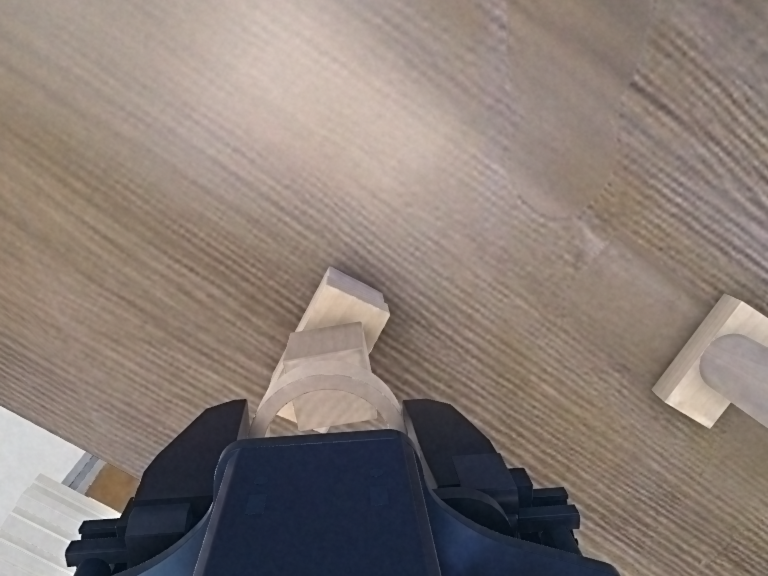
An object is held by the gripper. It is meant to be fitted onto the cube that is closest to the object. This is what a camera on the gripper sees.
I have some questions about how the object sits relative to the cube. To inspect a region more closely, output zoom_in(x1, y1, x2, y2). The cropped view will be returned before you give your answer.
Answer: zoom_in(170, 210, 470, 510)
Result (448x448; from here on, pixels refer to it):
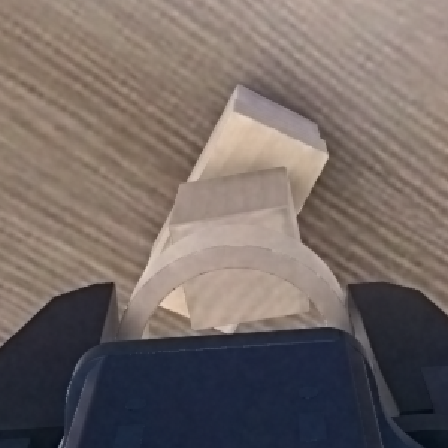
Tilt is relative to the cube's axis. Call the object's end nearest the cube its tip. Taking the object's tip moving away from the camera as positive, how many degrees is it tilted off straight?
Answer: 8°
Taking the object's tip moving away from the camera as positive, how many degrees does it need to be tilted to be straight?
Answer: -8°
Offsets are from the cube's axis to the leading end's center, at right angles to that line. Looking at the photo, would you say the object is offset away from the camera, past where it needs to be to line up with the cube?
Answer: No
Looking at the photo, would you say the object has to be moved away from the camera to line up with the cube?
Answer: Yes
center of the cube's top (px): (239, 270)
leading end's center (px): (239, 332)
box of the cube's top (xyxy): [166, 204, 310, 333]
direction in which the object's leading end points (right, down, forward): [-0.07, -0.11, 0.99]
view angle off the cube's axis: 24°
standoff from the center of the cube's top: 49 mm
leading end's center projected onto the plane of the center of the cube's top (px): (243, 233)
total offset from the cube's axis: 9 mm
